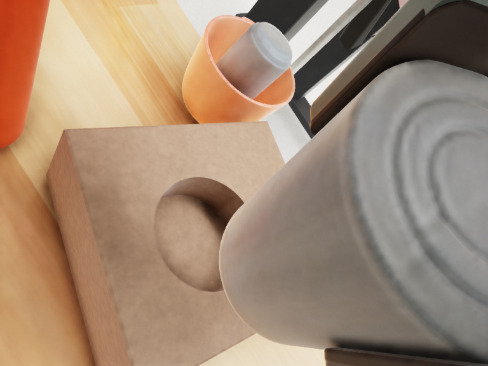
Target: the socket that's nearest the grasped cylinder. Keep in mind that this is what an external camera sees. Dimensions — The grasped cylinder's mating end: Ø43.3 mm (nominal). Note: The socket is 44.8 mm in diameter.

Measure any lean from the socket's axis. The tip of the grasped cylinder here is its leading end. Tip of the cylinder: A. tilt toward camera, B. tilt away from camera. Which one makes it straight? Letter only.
A
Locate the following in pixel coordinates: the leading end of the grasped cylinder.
[291, 262]
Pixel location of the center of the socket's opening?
[209, 231]
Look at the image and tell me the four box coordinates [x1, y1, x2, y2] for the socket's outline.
[153, 177, 257, 291]
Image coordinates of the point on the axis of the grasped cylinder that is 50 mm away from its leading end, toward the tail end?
[424, 215]
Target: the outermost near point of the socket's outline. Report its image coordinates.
[158, 251]
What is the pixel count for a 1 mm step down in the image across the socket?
2.6
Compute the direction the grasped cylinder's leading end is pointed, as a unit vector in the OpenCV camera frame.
[-0.32, 0.35, 0.88]
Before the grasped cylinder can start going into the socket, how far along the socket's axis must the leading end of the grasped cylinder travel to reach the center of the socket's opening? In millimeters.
38.4 mm
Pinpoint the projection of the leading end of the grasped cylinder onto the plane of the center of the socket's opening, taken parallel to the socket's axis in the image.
[222, 287]
